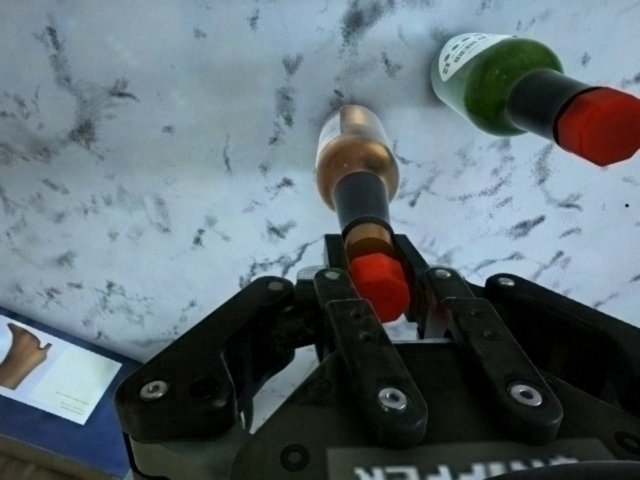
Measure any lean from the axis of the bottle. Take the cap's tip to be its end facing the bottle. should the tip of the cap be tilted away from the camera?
yes

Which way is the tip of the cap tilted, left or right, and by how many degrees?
Left, 6 degrees

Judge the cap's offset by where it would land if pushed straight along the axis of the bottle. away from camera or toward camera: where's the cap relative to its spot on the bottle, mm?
away from camera, 2 mm
